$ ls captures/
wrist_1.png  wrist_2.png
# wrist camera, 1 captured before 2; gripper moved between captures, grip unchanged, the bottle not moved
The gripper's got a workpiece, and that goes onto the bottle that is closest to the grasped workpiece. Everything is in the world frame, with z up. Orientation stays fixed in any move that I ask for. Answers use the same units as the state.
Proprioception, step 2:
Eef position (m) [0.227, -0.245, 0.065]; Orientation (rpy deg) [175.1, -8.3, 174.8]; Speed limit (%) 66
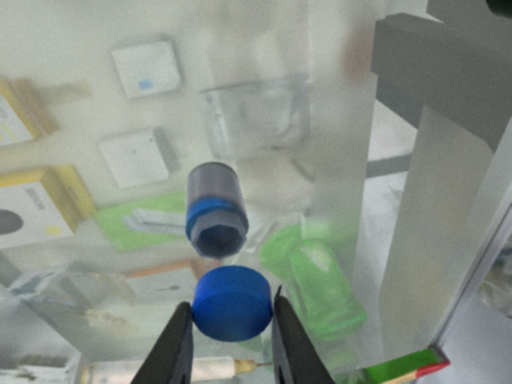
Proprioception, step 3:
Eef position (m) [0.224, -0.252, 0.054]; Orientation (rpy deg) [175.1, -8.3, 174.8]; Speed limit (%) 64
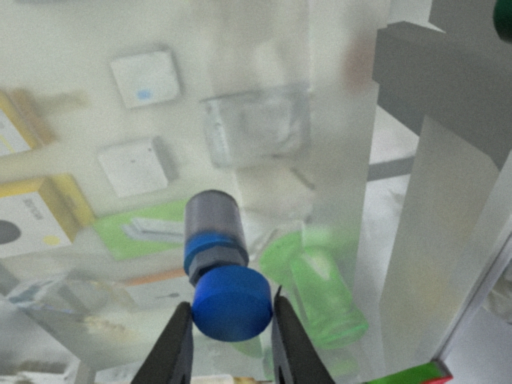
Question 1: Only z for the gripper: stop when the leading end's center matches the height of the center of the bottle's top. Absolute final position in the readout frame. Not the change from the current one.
[0.224, -0.252, 0.046]
